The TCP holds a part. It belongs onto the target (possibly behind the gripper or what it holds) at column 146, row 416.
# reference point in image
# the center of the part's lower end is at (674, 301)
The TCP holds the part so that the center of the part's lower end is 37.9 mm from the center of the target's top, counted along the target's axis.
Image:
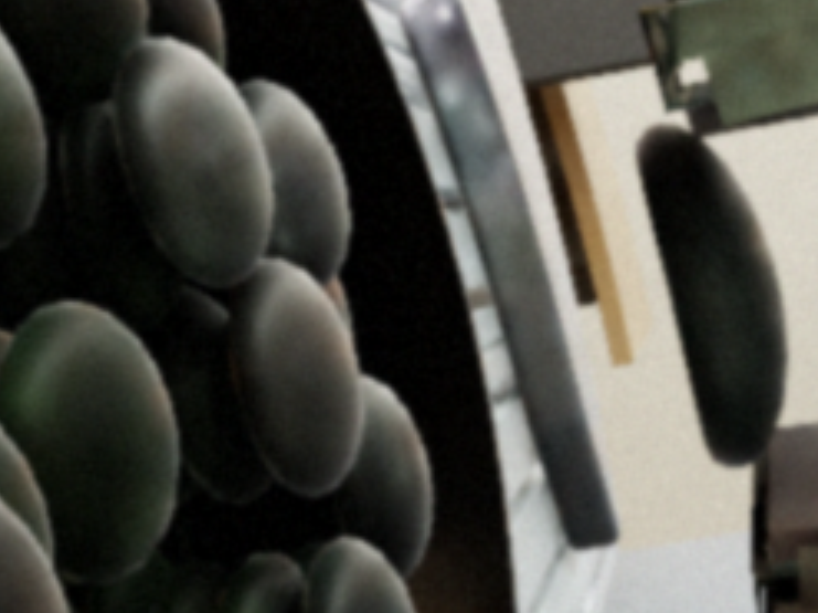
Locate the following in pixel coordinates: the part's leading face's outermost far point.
(677, 300)
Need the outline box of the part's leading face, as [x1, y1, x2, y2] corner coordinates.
[628, 132, 710, 473]
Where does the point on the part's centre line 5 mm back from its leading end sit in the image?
(751, 283)
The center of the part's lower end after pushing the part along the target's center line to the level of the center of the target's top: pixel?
(137, 423)
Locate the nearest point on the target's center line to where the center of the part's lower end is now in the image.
(673, 295)
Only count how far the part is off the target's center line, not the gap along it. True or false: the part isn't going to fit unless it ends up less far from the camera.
False
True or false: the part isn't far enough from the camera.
True
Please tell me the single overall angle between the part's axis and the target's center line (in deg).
1
